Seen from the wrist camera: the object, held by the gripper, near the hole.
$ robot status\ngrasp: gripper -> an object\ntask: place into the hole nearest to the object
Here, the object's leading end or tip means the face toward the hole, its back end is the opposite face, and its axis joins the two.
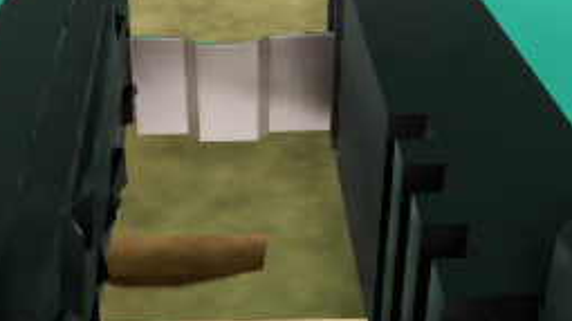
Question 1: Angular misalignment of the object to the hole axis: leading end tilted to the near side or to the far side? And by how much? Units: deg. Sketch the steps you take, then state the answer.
If it were straight, the object would be seen about 44° from end-on
It's seen about 44° from end-on
Its back end leans 44 - 44 = 0°
=> 0°
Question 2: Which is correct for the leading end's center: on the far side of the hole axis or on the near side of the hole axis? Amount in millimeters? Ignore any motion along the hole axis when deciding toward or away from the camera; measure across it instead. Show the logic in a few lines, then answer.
Leading end at [237, 126], hole at [164, 260]
Gap along the axis ≈ 17.7 mm
Pushed straight in, it lands at [238, 259]
Its miss has a component of 3.3 px to the near side
Scale that way ≈ 9.11 px/mm
Offset = 3.3 / 9.11 = 0.4 mm
=> 0.4 mm to the near side
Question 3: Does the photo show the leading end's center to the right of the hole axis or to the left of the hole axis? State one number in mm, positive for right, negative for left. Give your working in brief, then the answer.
Leading end at [237, 126], hole at [164, 260]
Gap along the axis ≈ 17.7 mm
Pushed straight in, it lands at [238, 259]
Its miss has a component of 73.6 px right
Scale that way ≈ 10.7 px/mm
Offset = 73.6 / 10.7 = 6.9 mm
=> 6.9
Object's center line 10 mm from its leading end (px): [236, 33]
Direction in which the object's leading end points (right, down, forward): [0.02, 0.81, 0.59]
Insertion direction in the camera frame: [0.02, 0.81, 0.59]
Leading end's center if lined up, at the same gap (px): [153, 127]
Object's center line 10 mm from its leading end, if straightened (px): [237, 33]
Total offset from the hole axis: 6.9 mm
